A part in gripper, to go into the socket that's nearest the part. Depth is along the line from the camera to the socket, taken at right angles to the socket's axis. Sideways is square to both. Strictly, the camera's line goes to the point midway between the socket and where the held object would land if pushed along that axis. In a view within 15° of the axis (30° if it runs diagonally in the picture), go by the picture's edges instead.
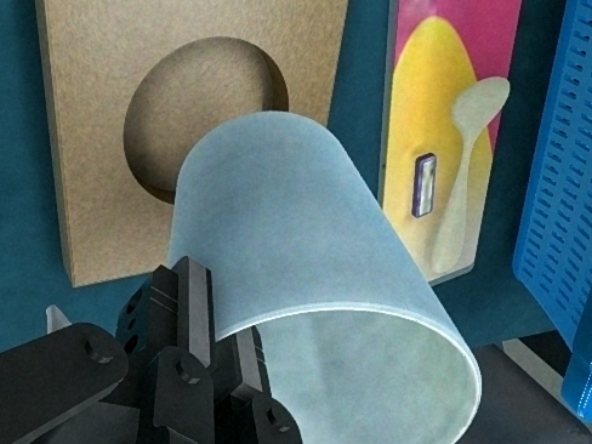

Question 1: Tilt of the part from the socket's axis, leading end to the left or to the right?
Right
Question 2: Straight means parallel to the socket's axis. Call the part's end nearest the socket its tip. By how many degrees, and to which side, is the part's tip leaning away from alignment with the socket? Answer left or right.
17 degrees, right
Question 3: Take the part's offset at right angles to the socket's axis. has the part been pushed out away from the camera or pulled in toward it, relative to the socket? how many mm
pushed out away from the camera, 12.1 mm
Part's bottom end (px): [262, 187]
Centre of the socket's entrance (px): [209, 128]
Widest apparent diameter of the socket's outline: 183 px
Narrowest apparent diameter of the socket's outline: 151 px
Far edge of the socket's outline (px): [257, 178]
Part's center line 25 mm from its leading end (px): [271, 228]
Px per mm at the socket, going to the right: 2.6
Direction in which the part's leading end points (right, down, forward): [-0.02, -0.66, 0.76]
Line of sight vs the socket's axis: 33°
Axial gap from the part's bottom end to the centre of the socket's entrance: 34.3 mm
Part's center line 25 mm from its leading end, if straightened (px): [295, 222]
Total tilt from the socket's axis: 20°
